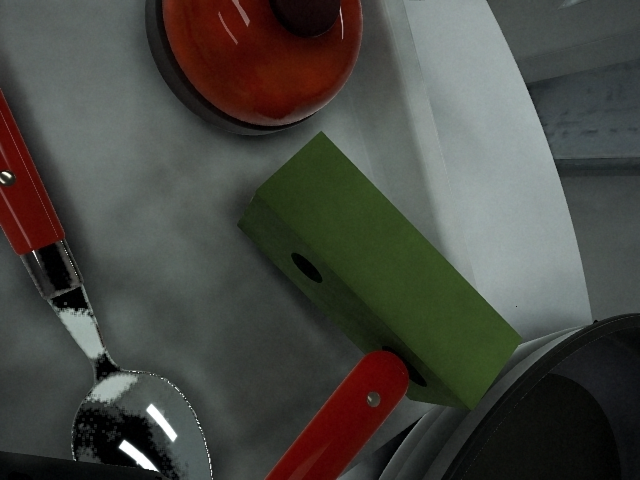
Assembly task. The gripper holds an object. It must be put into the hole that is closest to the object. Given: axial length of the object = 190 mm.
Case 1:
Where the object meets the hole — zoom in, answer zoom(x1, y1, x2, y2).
zoom(250, 270, 460, 480)
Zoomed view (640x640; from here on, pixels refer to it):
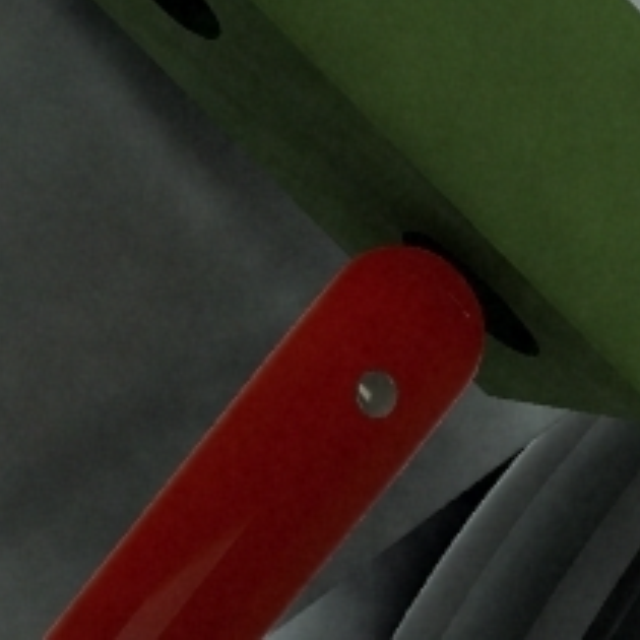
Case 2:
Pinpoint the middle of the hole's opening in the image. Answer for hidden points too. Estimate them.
(469, 293)
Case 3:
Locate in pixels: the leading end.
(451, 269)
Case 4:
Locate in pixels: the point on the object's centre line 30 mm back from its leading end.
(268, 493)
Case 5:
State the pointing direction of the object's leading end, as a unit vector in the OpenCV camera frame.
[0.66, -0.66, 0.36]
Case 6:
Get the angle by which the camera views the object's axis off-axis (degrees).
72°
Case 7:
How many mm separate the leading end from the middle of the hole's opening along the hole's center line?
0.4 mm
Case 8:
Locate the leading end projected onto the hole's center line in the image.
(467, 296)
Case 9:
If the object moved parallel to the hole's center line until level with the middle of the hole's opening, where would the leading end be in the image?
(453, 266)
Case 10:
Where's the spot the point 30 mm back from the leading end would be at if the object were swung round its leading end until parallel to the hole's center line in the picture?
(270, 496)
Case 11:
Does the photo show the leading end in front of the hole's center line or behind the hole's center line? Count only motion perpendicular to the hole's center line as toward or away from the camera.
in front
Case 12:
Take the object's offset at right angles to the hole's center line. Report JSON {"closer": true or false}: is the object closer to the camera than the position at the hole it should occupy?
{"closer": true}
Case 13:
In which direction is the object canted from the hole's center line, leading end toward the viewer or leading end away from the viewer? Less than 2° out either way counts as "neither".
neither
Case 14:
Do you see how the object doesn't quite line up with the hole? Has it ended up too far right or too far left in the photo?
It's ended up too far left.
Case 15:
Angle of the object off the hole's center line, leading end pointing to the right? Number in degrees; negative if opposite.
0
